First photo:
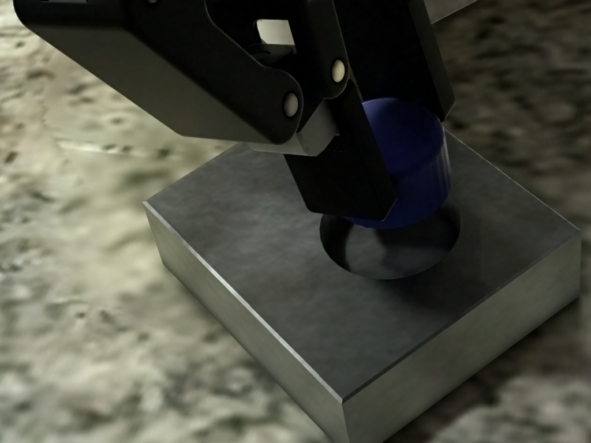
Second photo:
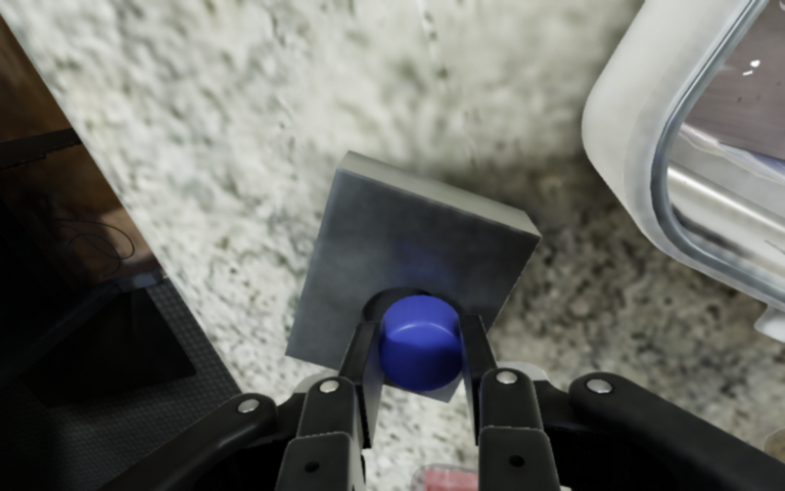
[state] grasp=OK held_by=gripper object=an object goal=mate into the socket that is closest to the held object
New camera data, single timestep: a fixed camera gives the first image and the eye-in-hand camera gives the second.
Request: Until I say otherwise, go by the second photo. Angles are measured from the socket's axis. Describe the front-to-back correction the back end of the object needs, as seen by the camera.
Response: Leaning away from the camera
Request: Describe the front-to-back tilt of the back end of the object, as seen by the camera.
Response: Leaning toward the camera
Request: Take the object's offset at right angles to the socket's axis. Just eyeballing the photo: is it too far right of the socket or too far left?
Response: It's too far right.
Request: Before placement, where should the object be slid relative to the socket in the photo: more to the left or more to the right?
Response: It should be slid more to the left.
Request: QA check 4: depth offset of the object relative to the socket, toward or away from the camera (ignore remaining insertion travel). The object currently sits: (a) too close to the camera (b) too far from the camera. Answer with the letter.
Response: a
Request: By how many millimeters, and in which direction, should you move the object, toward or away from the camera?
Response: 3.0 mm away from the camera
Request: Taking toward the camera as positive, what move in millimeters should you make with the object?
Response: -3.0 mm
